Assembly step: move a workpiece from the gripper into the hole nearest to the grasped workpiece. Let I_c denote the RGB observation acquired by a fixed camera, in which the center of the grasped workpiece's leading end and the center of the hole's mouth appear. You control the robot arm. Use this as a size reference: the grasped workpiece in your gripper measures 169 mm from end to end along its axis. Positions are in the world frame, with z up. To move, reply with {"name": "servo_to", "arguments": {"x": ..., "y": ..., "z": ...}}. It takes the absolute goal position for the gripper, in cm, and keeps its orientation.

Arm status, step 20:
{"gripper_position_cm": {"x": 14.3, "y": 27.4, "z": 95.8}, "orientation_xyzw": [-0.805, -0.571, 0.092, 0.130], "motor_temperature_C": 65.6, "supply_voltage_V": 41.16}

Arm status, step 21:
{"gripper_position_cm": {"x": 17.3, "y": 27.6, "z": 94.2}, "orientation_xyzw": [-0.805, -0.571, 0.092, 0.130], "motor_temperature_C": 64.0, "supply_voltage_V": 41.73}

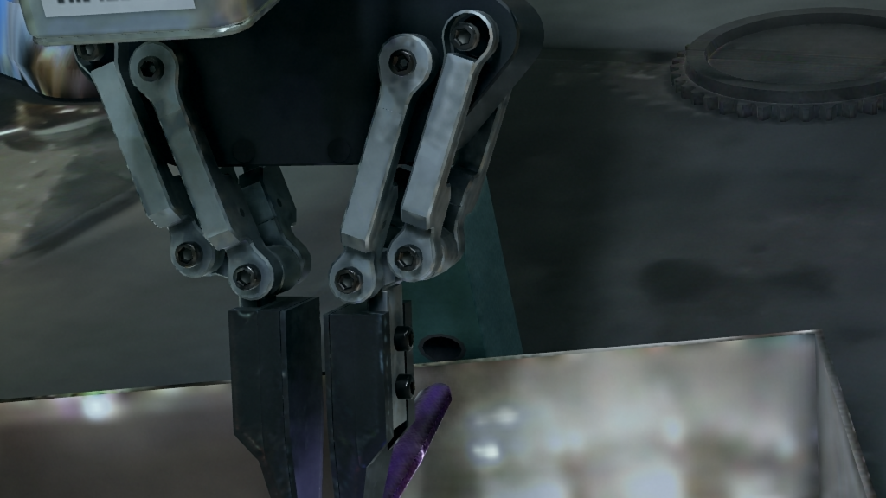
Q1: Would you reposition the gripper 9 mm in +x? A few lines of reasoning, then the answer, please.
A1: Now at {"x": 17.3, "y": 27.6, "z": 94.2}
Move by {"x": 0.9, "y": 0.0, "z": 0.0}
x: 17.3 + 0.9 = 18.2
y: 27.6 + 0.0 = 27.6
z: 94.2 + 0.0 = 94.2
Answer: {"name": "servo_to", "arguments": {"x": 18.2, "y": 27.6, "z": 94.2}}
